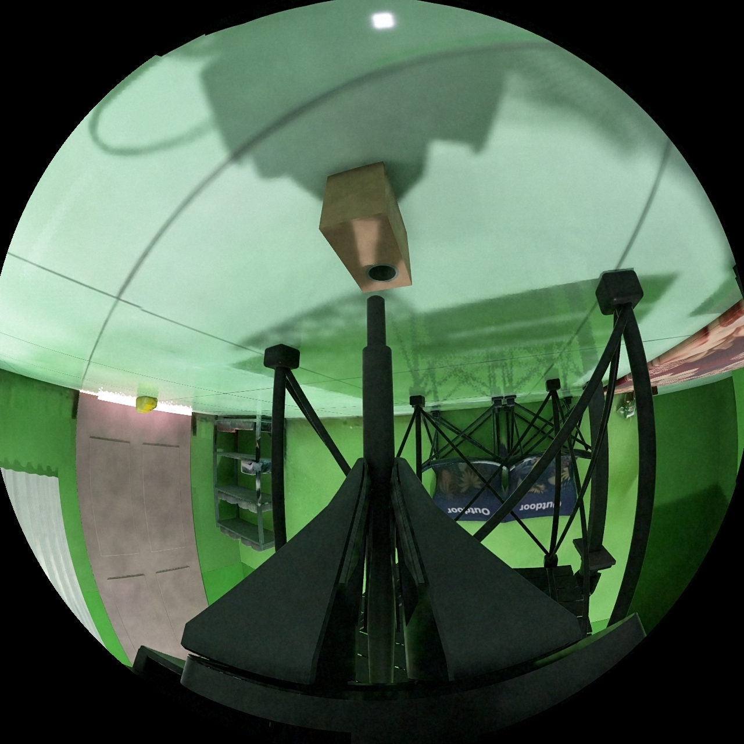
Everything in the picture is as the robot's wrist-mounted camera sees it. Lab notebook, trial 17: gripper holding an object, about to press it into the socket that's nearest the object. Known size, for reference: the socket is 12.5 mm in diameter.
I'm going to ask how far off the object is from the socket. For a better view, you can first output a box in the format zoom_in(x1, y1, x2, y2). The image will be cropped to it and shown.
zoom_in(290, 230, 450, 390)
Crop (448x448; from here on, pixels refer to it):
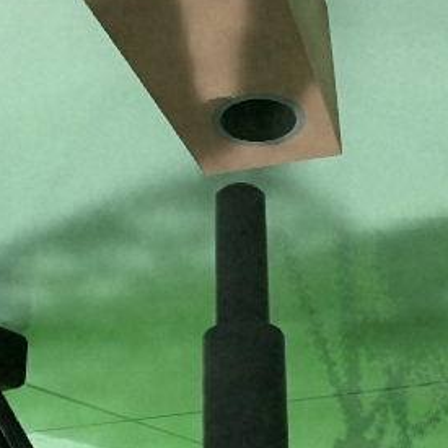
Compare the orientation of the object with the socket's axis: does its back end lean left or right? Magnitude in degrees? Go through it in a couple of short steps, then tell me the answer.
Leading end at [239, 193]
20 mm back along its center line: [242, 315]
If it were straight, that would be at [241, 315]
The difference has a component of 1.0 px right
At about 7.01 px/mm, that's 1.0 / 7.01 = 0.1 mm
Its back end leans asin(0.1 / 20) = 0° that way
Final answer: 0°
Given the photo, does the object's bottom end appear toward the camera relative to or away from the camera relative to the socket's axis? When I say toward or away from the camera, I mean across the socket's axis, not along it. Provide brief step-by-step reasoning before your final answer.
Leading end at [239, 193], socket at [258, 121]
Gap along the axis ≈ 15.6 mm
Pushed straight in, it lands at [238, 111]
Its miss has a component of 10.3 px toward the camera
Scale that way ≈ 3.49 px/mm
Offset = 10.3 / 3.49 = 3.0 mm
Final answer: toward
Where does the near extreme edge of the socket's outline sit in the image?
[258, 98]
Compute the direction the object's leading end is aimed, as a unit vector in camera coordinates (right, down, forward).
[-0.02, -0.97, 0.23]
